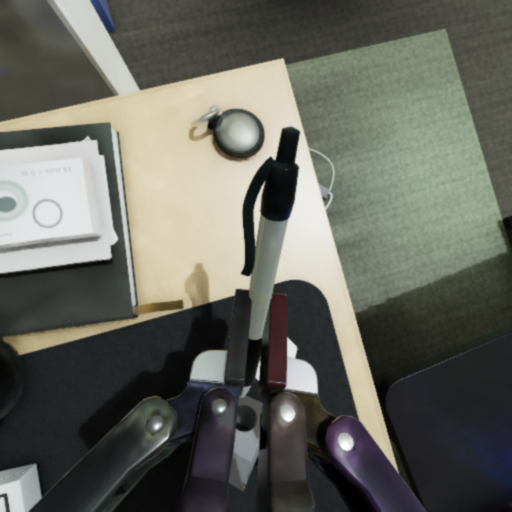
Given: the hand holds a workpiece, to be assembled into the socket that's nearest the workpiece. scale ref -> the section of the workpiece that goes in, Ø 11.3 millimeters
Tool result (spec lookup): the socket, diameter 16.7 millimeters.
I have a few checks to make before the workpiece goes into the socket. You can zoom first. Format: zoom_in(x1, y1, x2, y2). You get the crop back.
zoom_in(190, 320, 340, 470)
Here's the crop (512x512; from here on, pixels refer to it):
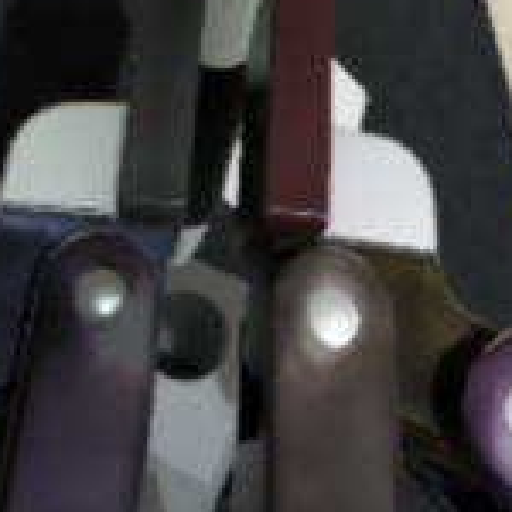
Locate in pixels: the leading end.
(177, 254)
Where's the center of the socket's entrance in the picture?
(184, 334)
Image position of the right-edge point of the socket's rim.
(229, 344)
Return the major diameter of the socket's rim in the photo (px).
92 px
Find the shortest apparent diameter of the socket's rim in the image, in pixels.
88 px
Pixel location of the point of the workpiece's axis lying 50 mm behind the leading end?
(212, 63)
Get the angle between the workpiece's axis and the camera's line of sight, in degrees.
29.1°
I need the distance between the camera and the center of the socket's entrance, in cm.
20.7 cm
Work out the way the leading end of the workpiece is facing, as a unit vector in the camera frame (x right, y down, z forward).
[-0.13, 0.81, 0.57]
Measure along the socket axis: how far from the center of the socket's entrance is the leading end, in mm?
27.4 mm
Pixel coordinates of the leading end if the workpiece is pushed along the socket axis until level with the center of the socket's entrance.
(159, 347)
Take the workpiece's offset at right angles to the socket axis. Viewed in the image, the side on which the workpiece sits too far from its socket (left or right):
Left
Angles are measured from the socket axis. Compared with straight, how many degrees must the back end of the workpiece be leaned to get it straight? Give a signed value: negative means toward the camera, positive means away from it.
+5.3°
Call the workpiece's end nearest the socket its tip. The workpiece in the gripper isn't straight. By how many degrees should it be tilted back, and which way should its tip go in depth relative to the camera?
5.3°, tip toward the camera
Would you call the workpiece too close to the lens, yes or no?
Yes
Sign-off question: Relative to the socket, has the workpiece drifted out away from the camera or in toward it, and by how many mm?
In toward the camera, 3.4 mm
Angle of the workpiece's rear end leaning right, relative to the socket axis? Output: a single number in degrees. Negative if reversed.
0.0
